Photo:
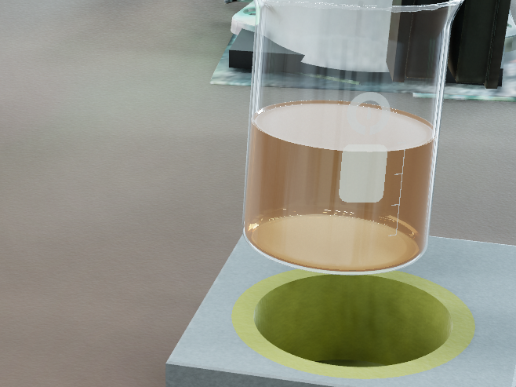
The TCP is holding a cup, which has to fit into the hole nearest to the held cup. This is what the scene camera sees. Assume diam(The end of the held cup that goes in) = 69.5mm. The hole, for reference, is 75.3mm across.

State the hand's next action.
Swing the cup's upper end 2° left and 5° towards the camera, pivoting on its bottom. Move the cup 8.4 mm right and 2.3 mm towards the camera. Then guide it straight in.
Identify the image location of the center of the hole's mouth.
[352, 317]
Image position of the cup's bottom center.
[333, 245]
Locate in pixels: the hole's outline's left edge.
[253, 312]
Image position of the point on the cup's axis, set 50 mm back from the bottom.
[344, 116]
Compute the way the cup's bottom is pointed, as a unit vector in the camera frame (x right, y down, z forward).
[-0.06, 0.94, 0.33]
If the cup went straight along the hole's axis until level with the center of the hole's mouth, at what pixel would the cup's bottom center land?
[331, 313]
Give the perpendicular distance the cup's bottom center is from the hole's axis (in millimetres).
8.7 mm
